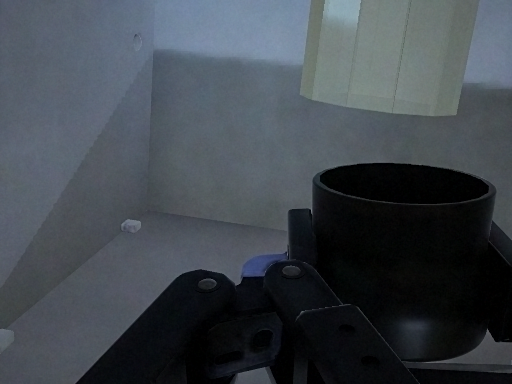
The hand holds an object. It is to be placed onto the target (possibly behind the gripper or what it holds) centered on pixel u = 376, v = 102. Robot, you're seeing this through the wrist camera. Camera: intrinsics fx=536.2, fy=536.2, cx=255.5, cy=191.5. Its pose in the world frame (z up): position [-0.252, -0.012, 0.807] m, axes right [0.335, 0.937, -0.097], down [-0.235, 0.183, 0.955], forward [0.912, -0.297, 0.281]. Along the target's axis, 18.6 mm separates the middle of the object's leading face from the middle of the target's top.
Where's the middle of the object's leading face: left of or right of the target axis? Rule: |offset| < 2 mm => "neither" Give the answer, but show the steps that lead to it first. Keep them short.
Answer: Leading end at x=401, y=180, target at x=376, y=102
Gap along the axis ≈ 18.6 mm
Pushed straight on, it lands at x=413, y=109
Its miss has a component of 37.8 px right
Scale that way ≈ 3.92 px/mm
Offset = 37.8 / 3.92 = 9.6 mm
Answer: right
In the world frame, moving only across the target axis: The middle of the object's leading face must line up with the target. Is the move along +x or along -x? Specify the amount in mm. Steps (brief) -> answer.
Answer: Move right ≈ -9.6 mm, along [0.08, 1.00, 0.00]
Move farther from the camera ≈ 6.3 mm, along [1.00, -0.08, 0.00]
x: -9.6 × 0.08 + 6.3 × 1.0 = 5.5 mm
Answer: +x, 5.5 mm
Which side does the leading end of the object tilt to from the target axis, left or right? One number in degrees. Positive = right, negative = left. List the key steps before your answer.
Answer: Leading end at x=401, y=180
30 mm back along its center line: x=394, y=284
If it were straight, that would be at x=382, y=282
The difference has a component of 11.5 px right
At about 3.7 px/mm, that's 11.5 / 3.7 = 3.1 mm
Its tail end leans asin(3.1 / 30) = 6° that way, so its leading end points left
Answer: -6
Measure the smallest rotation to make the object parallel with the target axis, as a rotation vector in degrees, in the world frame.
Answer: [6, -1, 0]
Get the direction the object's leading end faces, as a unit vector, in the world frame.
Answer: [-0.02, -0.10, -0.99]
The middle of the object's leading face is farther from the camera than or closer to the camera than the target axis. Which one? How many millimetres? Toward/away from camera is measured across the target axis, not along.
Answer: Hard to tell from this view: probably between 10.0 mm closer and 1.0 mm farther. A closer look or another angle would help.
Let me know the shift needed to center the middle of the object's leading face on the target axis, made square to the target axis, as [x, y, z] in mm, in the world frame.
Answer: [5.5, -10.1, 0.0]
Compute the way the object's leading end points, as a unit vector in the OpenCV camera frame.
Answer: [-0.01, -0.96, -0.27]
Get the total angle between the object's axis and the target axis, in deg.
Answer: 6°
